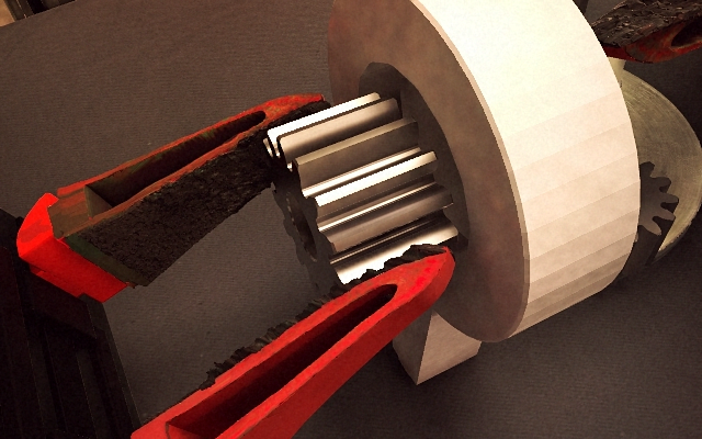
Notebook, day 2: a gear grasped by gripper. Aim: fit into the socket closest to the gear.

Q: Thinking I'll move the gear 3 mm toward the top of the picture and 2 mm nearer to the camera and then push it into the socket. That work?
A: Yes. It's already straight, so go ahead.

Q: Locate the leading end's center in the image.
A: x=406, y=184

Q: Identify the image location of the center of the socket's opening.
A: x=407, y=169

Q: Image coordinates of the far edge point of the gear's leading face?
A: x=378, y=195

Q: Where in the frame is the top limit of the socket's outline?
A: x=365, y=66

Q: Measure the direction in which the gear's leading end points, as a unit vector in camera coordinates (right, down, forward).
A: [0.89, -0.37, 0.26]

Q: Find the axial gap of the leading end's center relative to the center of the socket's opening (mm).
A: 1

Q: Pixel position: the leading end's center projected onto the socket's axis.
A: x=404, y=170

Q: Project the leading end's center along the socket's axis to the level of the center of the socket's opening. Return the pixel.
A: x=409, y=183
